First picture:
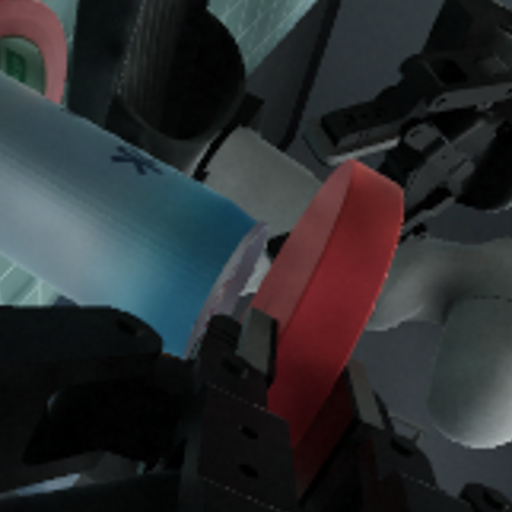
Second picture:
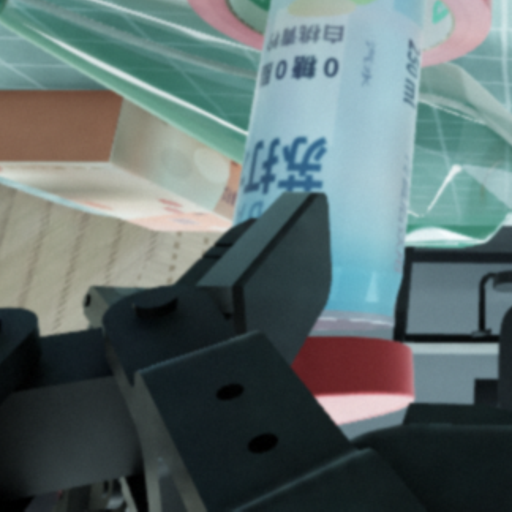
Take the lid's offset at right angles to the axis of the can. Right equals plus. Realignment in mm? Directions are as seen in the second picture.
15.1 mm
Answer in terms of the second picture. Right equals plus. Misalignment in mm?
-15.1 mm
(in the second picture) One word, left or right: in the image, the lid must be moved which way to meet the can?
right
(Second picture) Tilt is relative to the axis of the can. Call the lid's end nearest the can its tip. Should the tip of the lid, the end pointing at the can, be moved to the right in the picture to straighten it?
Yes
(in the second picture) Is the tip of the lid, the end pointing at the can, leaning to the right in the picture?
No
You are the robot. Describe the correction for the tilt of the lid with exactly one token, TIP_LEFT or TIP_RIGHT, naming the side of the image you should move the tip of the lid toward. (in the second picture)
TIP_RIGHT
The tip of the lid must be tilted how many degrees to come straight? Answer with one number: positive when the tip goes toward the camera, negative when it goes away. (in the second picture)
+8°
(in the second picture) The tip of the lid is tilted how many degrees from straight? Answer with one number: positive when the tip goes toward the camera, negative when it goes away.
-8°
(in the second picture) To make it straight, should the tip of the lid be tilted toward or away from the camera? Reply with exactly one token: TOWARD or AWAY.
TOWARD
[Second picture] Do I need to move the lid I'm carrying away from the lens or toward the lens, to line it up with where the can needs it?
I need to move it toward the lens.
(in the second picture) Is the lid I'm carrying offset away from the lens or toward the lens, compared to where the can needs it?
It's offset away from the lens.
